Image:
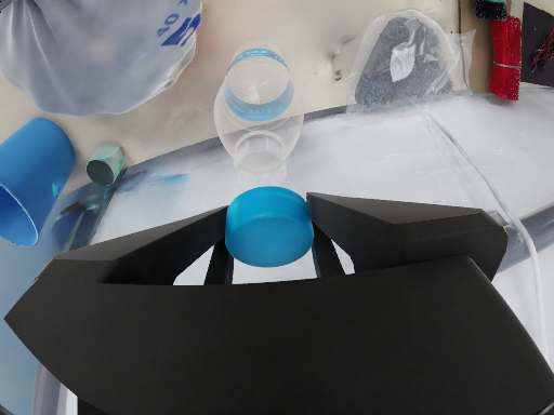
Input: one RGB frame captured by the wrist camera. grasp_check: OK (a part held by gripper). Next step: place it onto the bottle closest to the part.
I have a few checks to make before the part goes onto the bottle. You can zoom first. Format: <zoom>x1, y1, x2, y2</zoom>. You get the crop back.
<zoom>160, 60, 360, 260</zoom>
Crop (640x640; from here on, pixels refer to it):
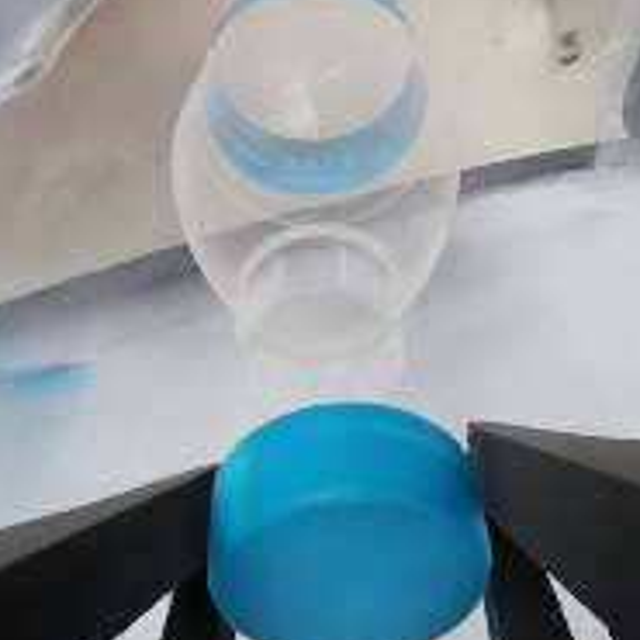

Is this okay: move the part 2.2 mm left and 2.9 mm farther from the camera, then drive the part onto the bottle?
Yes. It's already straight, so go ahead.
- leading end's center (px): x=345, y=501
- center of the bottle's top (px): x=322, y=353
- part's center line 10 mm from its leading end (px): x=349, y=564
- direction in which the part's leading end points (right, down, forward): [-0.07, -0.71, 0.71]
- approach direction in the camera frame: [-0.07, -0.71, 0.70]
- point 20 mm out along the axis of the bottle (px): x=325, y=442
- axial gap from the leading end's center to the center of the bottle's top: 33.7 mm
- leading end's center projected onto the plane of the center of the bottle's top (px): x=335, y=337
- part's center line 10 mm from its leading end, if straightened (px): x=349, y=565
